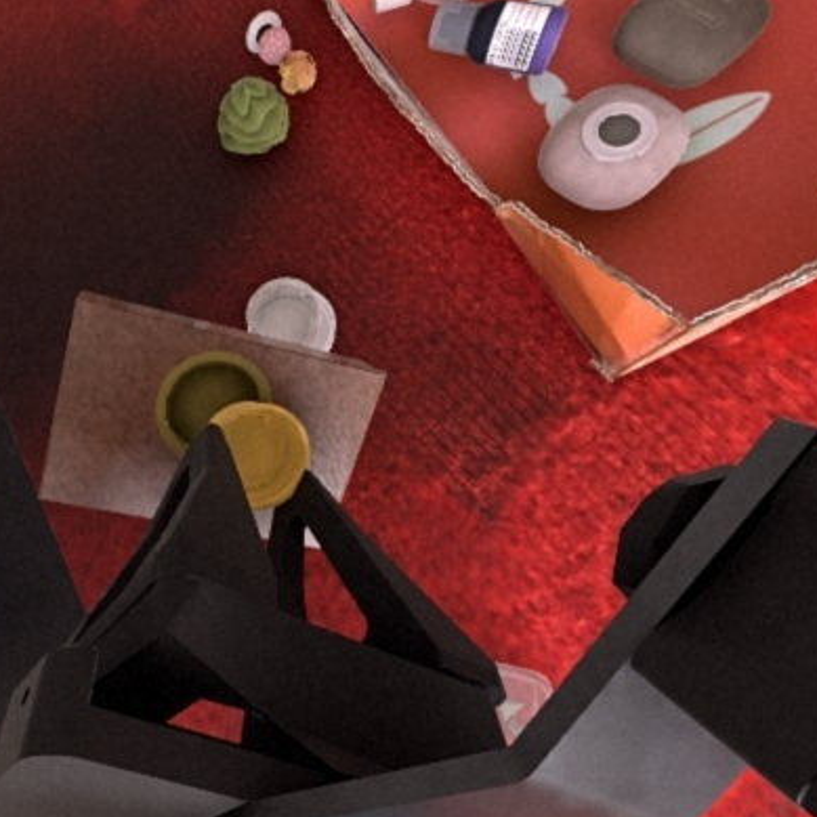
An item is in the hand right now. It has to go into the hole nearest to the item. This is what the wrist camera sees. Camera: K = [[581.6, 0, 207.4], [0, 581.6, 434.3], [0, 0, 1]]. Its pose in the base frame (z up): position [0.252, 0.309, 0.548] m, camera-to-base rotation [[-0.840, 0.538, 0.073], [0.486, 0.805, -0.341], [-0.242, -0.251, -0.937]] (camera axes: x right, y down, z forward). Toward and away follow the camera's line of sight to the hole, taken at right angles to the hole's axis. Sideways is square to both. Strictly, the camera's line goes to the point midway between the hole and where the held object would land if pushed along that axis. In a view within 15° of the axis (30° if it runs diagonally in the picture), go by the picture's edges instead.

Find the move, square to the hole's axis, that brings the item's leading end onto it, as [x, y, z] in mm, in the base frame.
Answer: [1.7, -8.9, 7.5]
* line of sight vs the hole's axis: 18°
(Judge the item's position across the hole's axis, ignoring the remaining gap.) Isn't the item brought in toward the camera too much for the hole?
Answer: No
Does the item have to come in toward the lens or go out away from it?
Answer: in
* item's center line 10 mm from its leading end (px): (255, 456)
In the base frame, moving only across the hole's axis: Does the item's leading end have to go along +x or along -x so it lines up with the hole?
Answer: +x
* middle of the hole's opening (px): (214, 410)
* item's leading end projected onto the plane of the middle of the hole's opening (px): (237, 435)
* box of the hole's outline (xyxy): [165, 361, 263, 456]
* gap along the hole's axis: 13 mm
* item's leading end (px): (245, 448)
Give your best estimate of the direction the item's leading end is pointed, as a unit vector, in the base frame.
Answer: [0.18, -0.60, -0.78]
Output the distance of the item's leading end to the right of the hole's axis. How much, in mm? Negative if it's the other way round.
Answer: 3
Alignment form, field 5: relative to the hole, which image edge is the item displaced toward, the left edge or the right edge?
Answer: Right edge
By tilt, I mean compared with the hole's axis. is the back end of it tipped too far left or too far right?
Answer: right
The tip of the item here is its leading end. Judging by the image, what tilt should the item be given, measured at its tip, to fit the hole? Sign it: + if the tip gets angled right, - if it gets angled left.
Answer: 10°
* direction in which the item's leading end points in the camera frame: [-0.25, -0.19, 0.95]
